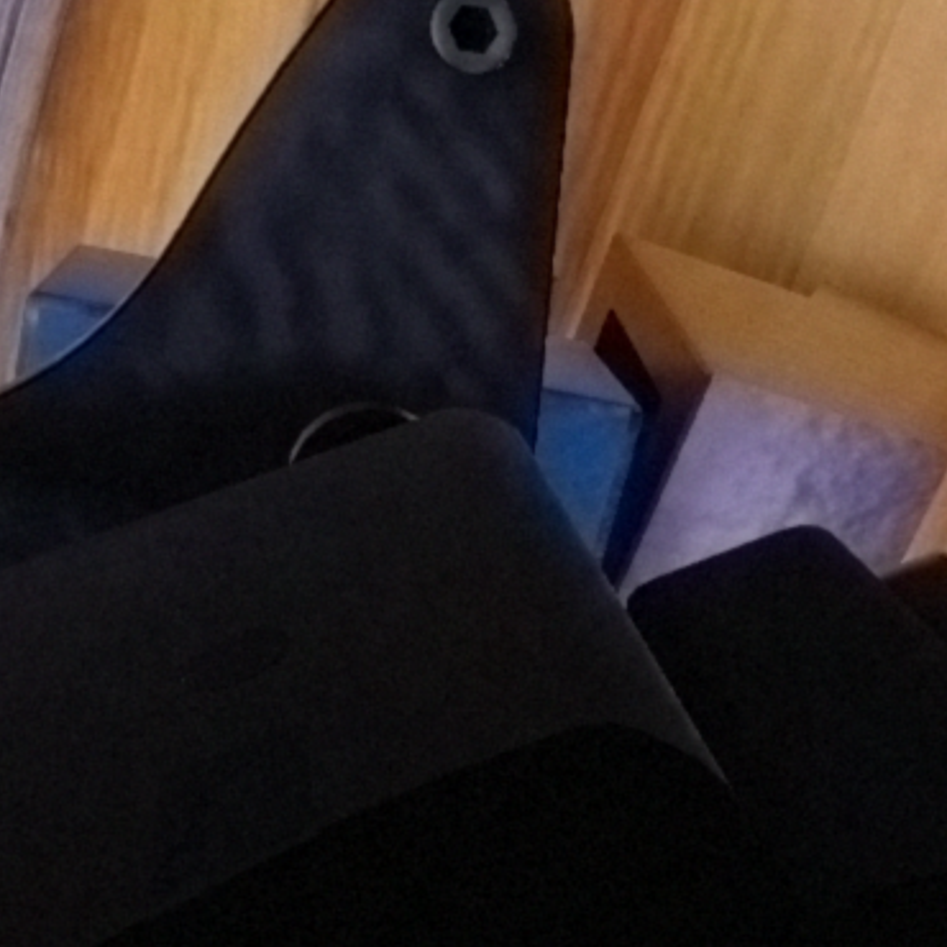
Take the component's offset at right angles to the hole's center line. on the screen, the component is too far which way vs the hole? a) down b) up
a
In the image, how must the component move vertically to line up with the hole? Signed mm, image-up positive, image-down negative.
+3.5 mm
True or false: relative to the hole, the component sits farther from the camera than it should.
False
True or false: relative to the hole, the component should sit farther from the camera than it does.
True
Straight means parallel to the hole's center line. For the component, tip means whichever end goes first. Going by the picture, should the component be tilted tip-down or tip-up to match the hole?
tip-down
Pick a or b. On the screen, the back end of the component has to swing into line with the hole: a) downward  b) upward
b
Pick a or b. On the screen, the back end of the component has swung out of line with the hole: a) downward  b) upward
a
